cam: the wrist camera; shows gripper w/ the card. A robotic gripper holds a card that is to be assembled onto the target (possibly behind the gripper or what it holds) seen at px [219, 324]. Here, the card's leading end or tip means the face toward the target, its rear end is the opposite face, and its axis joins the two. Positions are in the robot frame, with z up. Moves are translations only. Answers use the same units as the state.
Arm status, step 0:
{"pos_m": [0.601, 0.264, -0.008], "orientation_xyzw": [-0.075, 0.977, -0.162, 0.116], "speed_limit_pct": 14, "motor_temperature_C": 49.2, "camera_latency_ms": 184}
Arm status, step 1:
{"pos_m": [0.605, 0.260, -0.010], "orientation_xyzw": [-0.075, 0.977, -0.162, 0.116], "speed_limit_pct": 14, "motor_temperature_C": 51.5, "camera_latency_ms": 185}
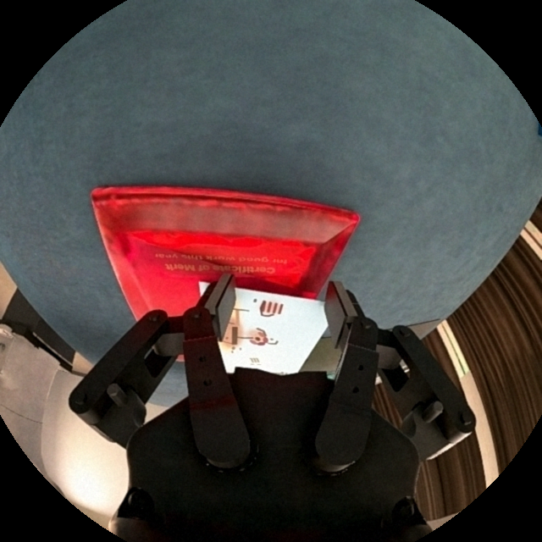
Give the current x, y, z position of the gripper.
[0.605, 0.260, -0.010]
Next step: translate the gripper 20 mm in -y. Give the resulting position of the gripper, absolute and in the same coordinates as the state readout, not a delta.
[0.605, 0.240, -0.010]
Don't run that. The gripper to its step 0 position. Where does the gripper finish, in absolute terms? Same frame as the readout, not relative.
[0.601, 0.264, -0.008]
